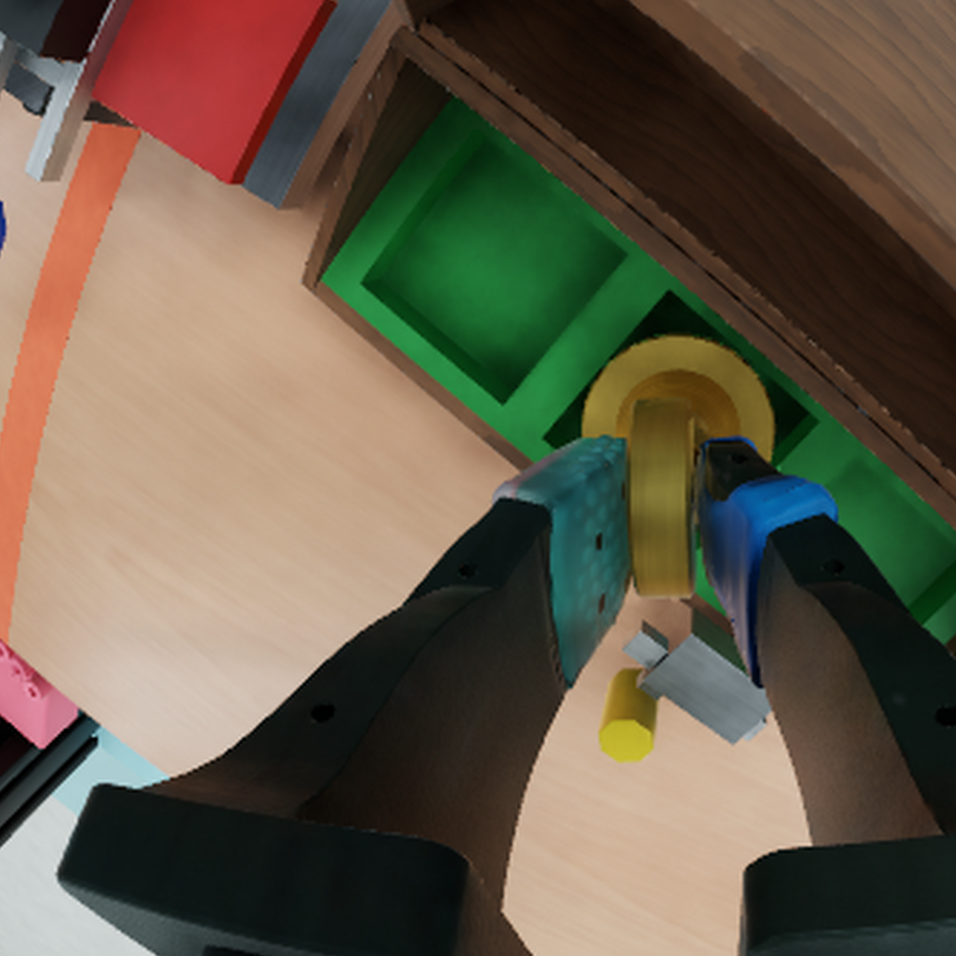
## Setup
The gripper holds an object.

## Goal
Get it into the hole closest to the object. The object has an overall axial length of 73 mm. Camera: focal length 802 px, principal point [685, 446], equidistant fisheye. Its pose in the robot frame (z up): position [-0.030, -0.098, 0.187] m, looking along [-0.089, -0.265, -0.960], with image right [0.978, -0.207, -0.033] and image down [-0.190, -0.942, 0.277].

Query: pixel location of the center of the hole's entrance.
[679, 429]

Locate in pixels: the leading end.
[678, 426]

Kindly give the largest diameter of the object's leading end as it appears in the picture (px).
187 px

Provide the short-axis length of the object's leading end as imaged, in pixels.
183 px

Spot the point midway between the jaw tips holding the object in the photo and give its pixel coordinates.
[665, 464]

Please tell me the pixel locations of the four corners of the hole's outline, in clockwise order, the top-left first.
[668, 287], [821, 421], [689, 560], [540, 438]

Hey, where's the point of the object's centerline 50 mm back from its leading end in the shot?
[667, 482]

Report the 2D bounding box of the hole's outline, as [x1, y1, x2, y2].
[540, 287, 821, 560]

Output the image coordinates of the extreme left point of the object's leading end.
[585, 426]

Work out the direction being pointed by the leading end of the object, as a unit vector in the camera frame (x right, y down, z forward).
[0.03, -0.19, 0.98]

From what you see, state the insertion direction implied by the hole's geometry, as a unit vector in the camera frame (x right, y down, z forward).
[0.03, -0.28, 0.96]

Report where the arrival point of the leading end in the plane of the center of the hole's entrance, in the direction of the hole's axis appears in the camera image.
[679, 424]

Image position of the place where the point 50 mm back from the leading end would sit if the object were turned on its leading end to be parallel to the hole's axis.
[665, 510]

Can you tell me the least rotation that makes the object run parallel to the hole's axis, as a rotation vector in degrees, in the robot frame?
[5, -1, 0]

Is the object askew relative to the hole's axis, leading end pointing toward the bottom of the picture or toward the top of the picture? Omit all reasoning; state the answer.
Down

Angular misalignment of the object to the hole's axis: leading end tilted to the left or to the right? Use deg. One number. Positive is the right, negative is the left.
0

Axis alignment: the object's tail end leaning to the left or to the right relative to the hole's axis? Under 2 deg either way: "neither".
neither

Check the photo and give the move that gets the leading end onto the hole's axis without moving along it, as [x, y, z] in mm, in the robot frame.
[-0.2, -1.1, 0.0]

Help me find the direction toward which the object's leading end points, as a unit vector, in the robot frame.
[-0.02, -0.08, -1.00]

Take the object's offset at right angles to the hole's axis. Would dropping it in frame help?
Yes
